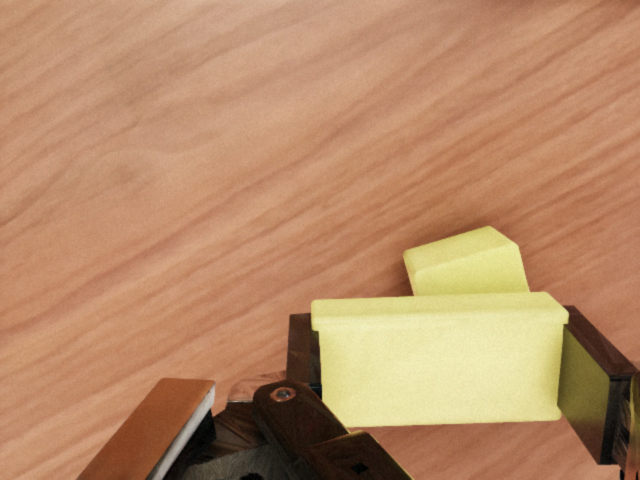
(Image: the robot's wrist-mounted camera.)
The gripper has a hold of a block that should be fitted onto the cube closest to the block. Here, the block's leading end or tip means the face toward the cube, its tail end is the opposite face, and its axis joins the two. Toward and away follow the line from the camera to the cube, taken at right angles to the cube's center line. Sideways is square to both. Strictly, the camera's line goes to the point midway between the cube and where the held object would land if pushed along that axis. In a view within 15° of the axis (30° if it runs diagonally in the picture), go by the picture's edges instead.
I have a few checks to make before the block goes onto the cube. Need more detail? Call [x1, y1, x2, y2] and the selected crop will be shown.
[270, 120, 630, 480]
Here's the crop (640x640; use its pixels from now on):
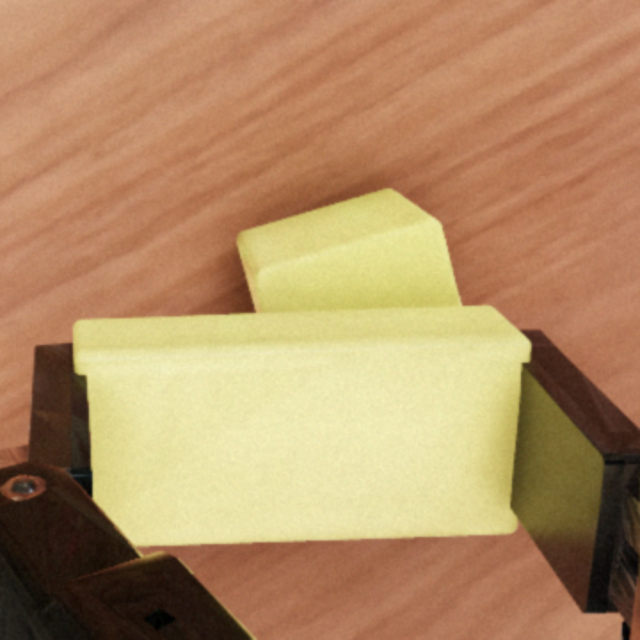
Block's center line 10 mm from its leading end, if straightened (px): (290, 427)
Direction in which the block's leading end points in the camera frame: [-0.02, -0.25, 0.97]
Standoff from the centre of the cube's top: 6.5 mm
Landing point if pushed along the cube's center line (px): (276, 388)
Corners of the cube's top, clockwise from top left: (247, 271), (441, 214), (490, 396), (301, 449)
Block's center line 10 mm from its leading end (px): (294, 432)
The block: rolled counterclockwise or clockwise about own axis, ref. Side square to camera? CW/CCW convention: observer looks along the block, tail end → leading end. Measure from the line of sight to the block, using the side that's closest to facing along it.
Clockwise
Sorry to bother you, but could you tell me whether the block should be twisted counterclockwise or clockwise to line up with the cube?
Counterclockwise
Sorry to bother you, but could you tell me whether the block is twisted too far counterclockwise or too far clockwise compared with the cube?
Clockwise
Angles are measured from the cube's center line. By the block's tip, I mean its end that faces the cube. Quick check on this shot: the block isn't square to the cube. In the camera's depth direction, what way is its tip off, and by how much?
Toward the camera, 5°
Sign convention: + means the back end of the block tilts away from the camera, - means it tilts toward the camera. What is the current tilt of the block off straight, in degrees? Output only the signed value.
+5
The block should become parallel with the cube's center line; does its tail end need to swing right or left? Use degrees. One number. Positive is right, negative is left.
-1
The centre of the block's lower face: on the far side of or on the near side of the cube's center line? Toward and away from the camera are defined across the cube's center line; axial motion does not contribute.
Far side
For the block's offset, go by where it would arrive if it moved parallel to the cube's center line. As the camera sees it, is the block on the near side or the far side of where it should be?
the far side
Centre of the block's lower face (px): (281, 402)
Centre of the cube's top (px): (369, 334)
